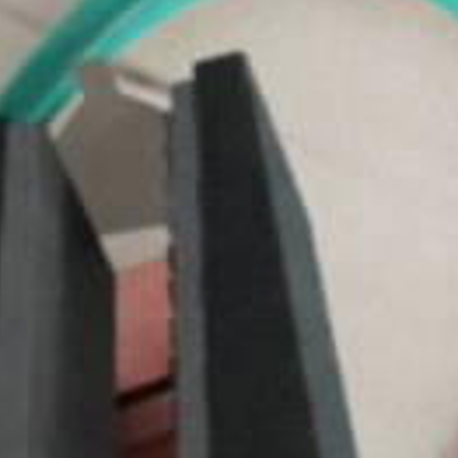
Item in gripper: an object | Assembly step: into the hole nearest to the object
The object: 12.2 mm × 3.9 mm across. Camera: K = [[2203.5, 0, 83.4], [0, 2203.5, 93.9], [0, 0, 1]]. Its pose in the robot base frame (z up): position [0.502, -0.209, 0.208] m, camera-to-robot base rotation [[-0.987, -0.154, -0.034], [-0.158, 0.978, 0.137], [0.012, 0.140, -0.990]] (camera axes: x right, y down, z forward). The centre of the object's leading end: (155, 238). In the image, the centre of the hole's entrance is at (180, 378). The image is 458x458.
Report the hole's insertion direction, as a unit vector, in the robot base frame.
[-0.49, 0.87, 0.00]
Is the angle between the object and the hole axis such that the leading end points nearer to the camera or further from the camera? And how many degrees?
25 degrees further
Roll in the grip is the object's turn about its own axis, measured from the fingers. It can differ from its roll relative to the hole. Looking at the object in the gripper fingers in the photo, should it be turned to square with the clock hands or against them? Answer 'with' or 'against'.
against
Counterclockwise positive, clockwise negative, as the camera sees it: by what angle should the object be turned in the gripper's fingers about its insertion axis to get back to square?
6°
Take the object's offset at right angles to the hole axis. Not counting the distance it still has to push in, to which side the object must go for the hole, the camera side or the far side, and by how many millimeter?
To the far side, 2.0 mm.
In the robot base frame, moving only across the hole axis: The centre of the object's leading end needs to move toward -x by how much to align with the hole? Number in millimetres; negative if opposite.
-2.0
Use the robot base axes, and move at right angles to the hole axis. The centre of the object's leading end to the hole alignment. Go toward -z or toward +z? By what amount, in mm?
2.0 mm -z
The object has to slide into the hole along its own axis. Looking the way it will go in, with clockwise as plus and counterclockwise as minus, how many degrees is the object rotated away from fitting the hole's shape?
+18°
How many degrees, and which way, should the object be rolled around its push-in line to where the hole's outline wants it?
18° counterclockwise.
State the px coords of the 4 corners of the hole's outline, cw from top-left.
(112, 396), (246, 347), (251, 360), (113, 410)
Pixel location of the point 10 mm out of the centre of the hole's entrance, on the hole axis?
(142, 276)
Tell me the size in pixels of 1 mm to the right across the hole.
11.2
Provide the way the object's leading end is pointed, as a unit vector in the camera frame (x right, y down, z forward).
[0.33, 0.77, 0.55]
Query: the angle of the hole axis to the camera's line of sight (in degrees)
74
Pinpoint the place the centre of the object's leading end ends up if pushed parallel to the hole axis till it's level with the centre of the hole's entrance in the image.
(206, 375)
